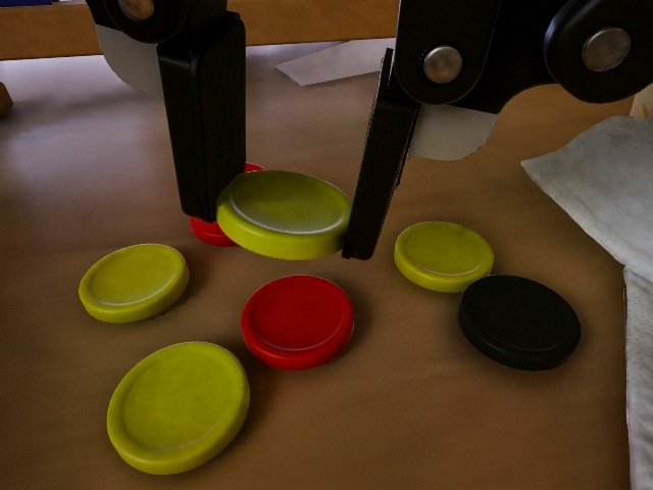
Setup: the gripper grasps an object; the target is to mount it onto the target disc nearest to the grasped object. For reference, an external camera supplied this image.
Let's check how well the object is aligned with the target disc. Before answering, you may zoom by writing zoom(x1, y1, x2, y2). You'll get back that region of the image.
zoom(130, 190, 430, 490)
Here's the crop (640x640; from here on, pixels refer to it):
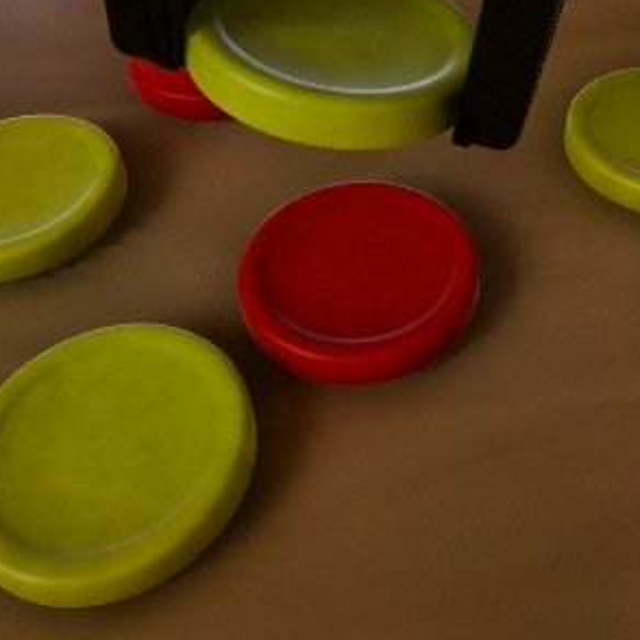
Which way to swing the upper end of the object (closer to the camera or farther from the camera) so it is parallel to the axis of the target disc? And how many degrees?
closer, 2.8 degrees
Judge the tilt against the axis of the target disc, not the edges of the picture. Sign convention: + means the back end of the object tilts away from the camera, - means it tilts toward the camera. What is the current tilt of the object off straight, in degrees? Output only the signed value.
+2.8
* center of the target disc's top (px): (358, 259)
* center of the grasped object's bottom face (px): (333, 65)
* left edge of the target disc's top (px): (235, 272)
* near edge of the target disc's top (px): (367, 360)
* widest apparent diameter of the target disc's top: 242 px
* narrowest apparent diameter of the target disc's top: 180 px
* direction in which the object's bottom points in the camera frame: [-0.18, 0.81, 0.55]
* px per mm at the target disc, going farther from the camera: 5.7
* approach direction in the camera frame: [0.02, 0.78, 0.62]
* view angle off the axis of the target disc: 42.7 degrees
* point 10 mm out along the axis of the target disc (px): (353, 204)
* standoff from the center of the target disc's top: 31.2 mm
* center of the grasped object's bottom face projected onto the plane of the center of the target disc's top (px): (352, 260)
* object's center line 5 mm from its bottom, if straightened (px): (330, 27)
